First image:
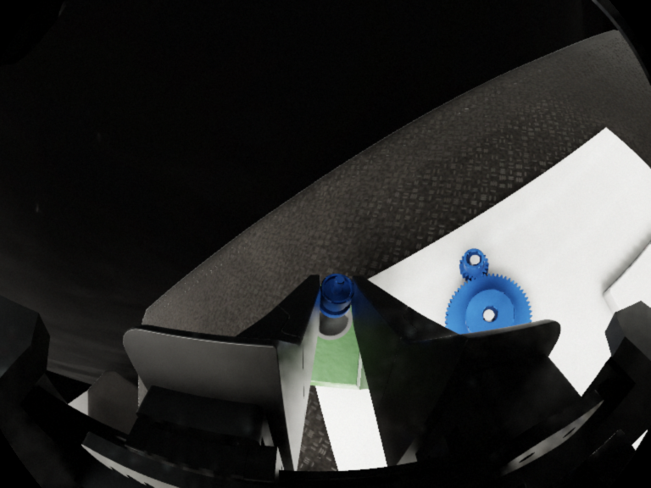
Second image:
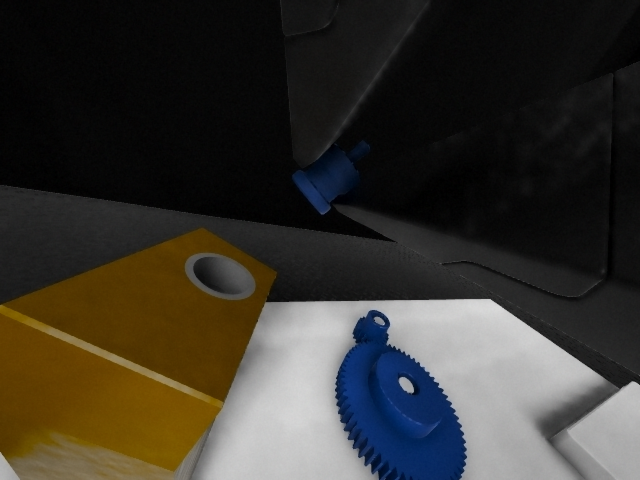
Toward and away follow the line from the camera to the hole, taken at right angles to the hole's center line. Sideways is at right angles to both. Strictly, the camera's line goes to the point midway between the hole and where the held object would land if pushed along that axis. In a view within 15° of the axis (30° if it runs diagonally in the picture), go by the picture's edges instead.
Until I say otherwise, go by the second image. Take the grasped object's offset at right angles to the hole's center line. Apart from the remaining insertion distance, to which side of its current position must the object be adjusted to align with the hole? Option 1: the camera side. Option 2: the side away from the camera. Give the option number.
2
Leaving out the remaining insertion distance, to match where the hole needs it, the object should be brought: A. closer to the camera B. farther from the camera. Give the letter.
B
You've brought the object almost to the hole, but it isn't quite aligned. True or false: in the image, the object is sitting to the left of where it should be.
False
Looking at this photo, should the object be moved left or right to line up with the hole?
It should be moved left.
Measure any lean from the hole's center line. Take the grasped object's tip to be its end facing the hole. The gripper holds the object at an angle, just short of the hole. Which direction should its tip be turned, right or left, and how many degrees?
Right, 15 degrees
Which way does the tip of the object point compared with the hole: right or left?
Left
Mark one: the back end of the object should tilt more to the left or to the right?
left
